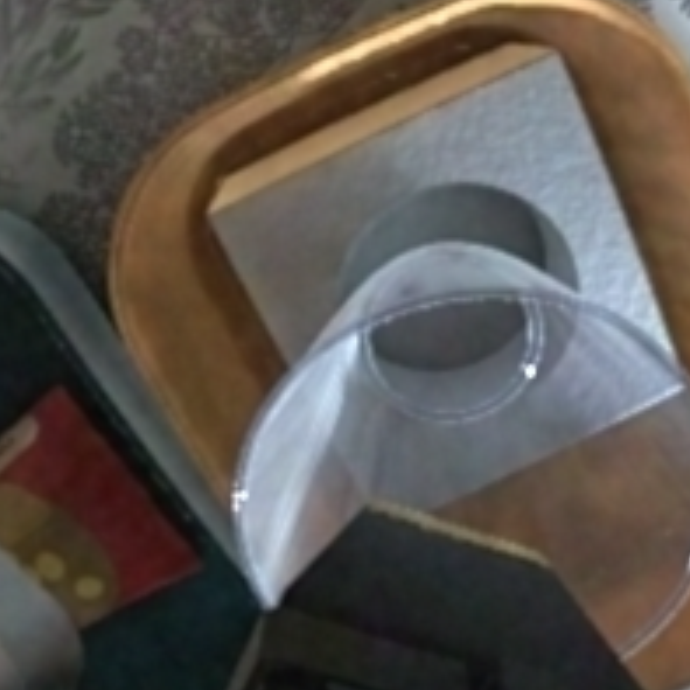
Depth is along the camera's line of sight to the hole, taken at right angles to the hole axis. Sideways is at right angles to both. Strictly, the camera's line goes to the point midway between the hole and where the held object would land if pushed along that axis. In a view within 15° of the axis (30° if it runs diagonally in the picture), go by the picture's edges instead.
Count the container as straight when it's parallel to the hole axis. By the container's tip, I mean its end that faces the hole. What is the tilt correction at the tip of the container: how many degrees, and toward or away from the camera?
3° toward the camera
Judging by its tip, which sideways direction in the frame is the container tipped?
Right
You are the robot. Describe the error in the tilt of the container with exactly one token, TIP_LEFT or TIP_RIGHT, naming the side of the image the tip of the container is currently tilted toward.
TIP_RIGHT
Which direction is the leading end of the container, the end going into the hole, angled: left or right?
right
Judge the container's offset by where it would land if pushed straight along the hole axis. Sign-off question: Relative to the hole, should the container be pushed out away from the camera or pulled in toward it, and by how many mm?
In toward the camera, 4 mm
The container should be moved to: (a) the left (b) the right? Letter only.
b
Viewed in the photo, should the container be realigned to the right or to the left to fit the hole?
Right
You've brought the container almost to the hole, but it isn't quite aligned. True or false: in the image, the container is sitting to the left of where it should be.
True
